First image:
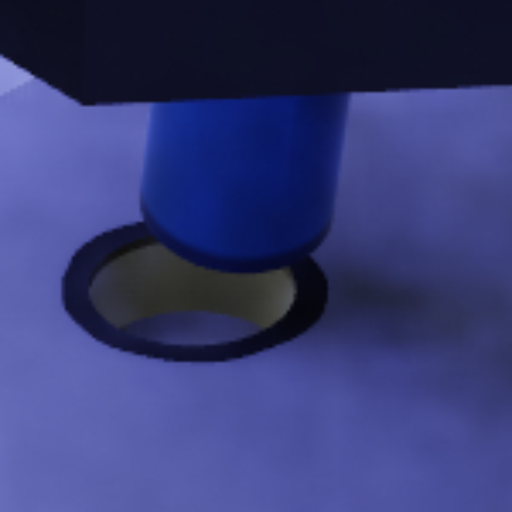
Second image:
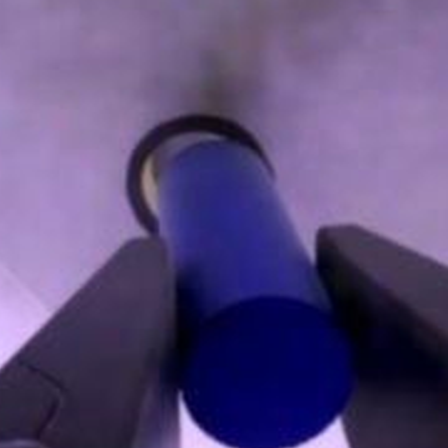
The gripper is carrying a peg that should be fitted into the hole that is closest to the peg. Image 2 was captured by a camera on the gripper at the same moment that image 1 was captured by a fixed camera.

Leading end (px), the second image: (214, 194)
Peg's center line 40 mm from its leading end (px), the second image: (253, 329)
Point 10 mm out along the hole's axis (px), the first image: (193, 186)

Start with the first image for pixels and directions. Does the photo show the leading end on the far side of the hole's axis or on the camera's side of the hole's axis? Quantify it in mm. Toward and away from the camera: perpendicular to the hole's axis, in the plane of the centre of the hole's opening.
Camera's side, 3 mm

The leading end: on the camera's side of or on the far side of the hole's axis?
Camera's side

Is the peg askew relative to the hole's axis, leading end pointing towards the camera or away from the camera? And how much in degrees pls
Away, 12°
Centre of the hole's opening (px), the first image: (192, 287)
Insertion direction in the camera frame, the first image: [-0.03, 0.85, 0.52]
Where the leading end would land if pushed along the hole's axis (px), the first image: (234, 309)
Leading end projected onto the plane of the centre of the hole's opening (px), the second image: (222, 167)
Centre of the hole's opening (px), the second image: (199, 187)
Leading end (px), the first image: (235, 208)
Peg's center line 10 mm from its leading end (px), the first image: (247, 120)

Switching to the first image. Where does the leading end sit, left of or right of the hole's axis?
Right

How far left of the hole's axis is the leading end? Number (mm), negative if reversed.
-4

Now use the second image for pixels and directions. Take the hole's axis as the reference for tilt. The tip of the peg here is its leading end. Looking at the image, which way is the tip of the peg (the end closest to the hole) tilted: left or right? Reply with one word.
left

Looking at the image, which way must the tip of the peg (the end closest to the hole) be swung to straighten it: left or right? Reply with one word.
right
